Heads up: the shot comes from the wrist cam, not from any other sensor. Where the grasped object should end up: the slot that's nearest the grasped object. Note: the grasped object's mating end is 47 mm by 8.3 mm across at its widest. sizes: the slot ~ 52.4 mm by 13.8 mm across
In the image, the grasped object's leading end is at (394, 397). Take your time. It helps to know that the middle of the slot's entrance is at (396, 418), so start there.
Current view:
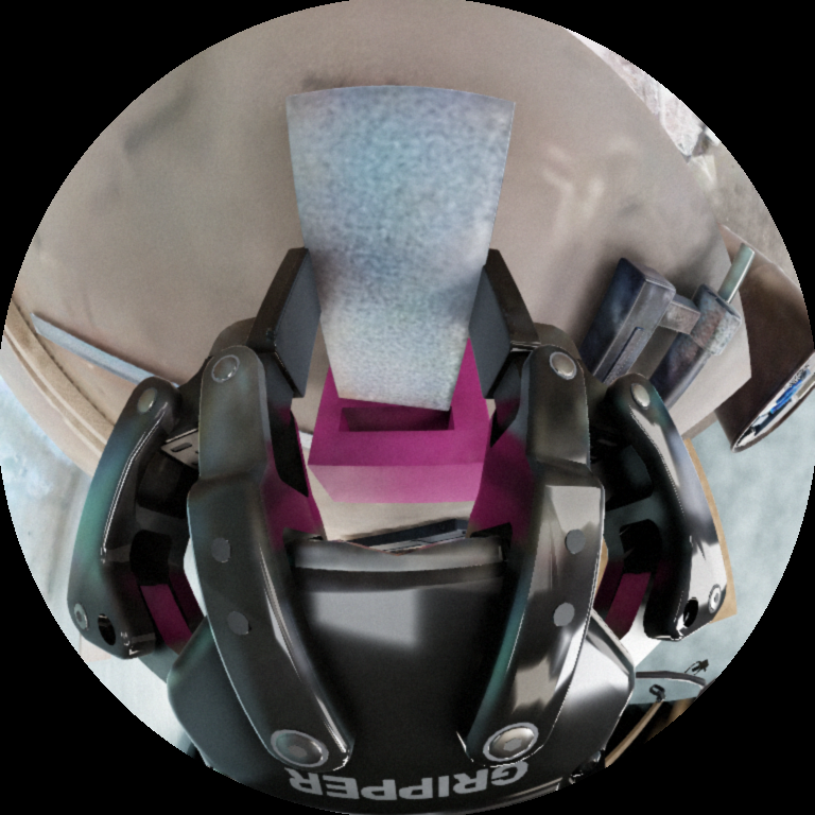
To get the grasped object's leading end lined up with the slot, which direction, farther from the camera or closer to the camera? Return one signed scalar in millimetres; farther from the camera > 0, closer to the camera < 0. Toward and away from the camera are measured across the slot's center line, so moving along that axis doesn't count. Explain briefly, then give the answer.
Leading end at (394, 397), slot at (396, 418)
Gap along the axis ≈ 13.4 mm
Pushed straight in, it lands at (395, 415)
Its miss has a component of 2.9 px farther from the camera
Scale that way ≈ 1.77 px/mm
Offset = 2.9 / 1.77 = 1.6 mm
Answer: -1.6

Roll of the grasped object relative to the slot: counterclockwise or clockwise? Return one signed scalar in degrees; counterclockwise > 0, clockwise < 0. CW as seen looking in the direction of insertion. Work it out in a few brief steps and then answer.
Across its leading end, its midline runs from (340, 390) to (448, 403)
Matched to the slot, that would run from (339, 396) to (448, 398)
So it's rolled about 7° clockwise
Answer: -7

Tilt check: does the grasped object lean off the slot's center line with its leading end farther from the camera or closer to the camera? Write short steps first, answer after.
If it were straight, the grasped object would be seen about 40° from end-on
It's seen about 36° from end-on
Its rear end leans 40 - 36 = 4° closer to the camera, so its leading end points farther from the camera
Answer: Farther

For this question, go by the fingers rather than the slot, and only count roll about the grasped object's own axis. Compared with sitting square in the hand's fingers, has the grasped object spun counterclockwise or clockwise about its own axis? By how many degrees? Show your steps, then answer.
Across its leading end, its midline runs from (340, 390) to (448, 403)
Square in the fingers, that would run from (339, 397) to (448, 396)
So it's rolled about 9° clockwise
Answer: 9 deg clockwise

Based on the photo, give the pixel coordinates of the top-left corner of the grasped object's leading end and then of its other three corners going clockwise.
(343, 383), (449, 395), (448, 411), (338, 398)

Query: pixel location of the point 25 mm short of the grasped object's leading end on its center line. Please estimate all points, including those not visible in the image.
(394, 355)

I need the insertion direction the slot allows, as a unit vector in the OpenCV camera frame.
[0.02, 0.61, 0.79]

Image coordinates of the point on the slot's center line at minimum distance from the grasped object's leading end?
(394, 399)

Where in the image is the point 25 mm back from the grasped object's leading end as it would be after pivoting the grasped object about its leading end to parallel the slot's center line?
(390, 352)
